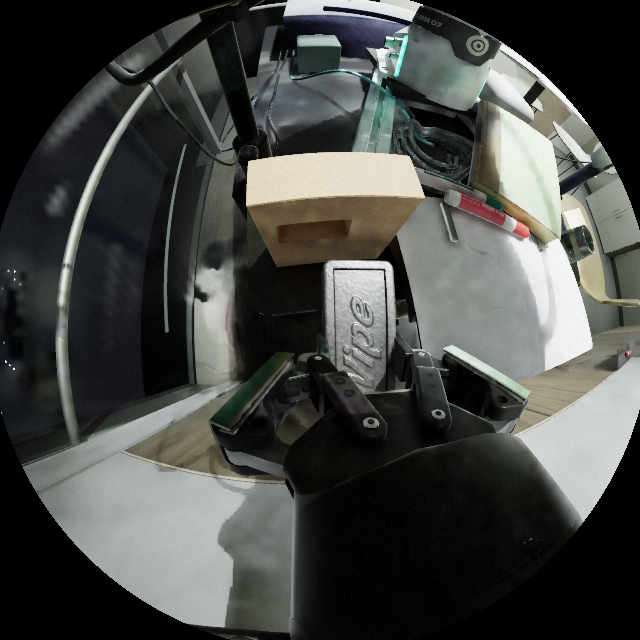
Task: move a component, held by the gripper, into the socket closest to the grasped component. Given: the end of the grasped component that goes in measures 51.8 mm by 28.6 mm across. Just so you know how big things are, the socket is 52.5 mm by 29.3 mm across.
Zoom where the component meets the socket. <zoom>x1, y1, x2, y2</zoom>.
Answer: <zoom>210, 200, 450, 440</zoom>
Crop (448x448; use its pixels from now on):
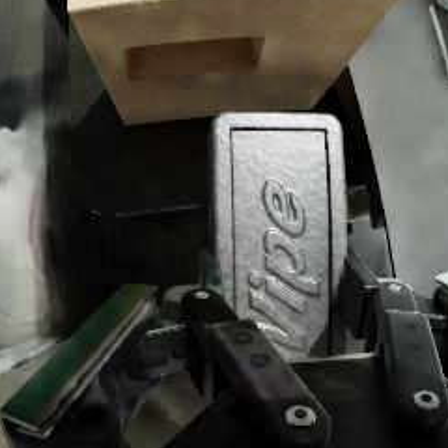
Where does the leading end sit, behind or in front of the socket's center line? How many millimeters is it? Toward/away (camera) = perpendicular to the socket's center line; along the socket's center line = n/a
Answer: 21 mm behind
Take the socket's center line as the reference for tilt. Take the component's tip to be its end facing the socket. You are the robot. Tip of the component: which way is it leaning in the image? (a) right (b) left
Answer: a
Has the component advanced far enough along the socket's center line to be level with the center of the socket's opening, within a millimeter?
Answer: no
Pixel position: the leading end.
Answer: (271, 118)
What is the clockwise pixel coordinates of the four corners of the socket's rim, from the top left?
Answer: (117, 48), (267, 36), (256, 70), (129, 81)
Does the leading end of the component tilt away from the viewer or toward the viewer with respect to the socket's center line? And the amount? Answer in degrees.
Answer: 1° toward
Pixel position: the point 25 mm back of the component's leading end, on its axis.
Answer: (274, 179)
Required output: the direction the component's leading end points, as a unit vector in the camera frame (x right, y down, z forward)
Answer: [-0.02, -1.00, 0.04]
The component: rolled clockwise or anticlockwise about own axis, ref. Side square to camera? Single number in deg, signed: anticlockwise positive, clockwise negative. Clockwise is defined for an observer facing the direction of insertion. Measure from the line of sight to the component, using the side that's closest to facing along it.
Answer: -10
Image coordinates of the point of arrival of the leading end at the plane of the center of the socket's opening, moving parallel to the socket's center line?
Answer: (263, 71)
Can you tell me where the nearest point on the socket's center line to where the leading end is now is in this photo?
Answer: (198, 111)
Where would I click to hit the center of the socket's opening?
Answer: (193, 59)
